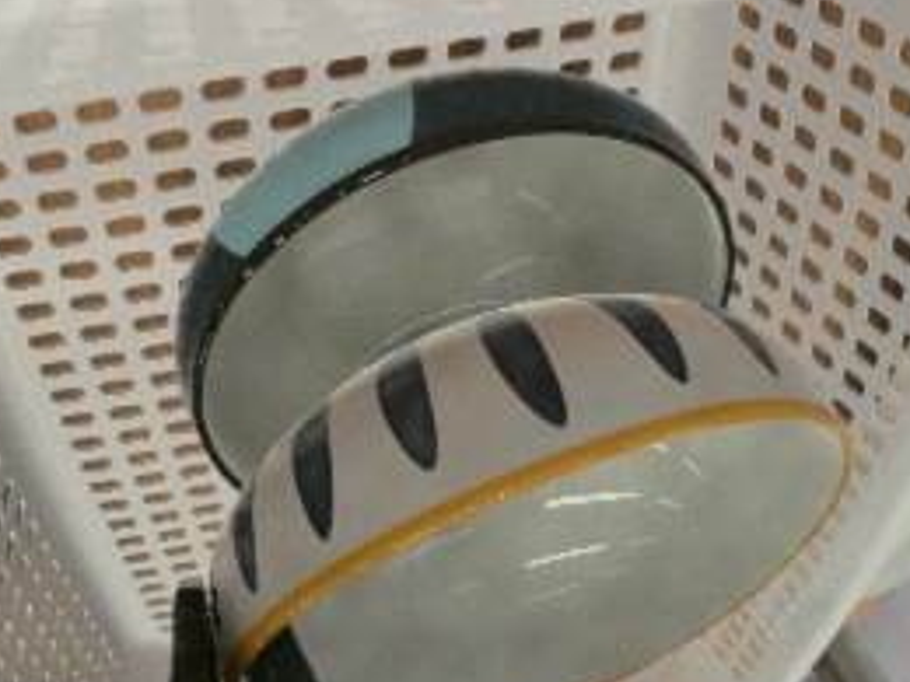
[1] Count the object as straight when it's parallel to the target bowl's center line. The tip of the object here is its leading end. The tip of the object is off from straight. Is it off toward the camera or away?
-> toward
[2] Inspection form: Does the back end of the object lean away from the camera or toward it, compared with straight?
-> The back end leans 4° away from the camera.
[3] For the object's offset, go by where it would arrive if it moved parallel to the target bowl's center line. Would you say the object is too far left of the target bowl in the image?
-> Yes
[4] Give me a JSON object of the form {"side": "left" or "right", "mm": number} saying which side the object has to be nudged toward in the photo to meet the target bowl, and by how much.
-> {"side": "right", "mm": 6.0}
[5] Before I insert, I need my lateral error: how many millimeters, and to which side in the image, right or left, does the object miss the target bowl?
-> 6.0 mm, left
